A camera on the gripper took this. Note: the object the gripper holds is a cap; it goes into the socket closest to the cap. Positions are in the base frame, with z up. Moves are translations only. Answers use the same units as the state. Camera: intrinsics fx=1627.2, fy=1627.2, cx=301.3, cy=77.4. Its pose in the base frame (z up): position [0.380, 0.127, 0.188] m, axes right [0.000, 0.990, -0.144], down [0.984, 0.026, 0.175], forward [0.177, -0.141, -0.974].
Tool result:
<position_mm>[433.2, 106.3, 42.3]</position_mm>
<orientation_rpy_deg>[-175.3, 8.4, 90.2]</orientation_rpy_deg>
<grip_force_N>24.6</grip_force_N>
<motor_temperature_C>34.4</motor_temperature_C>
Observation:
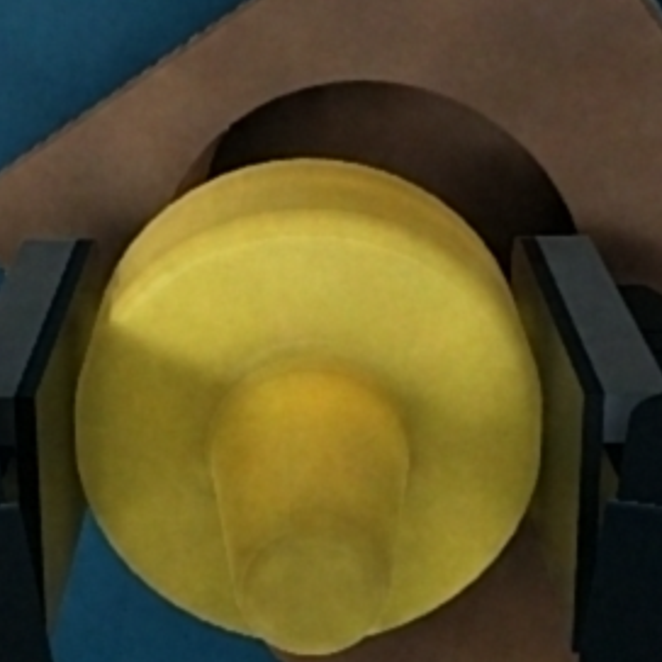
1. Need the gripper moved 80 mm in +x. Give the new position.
[513.2, 106.3, 42.3]
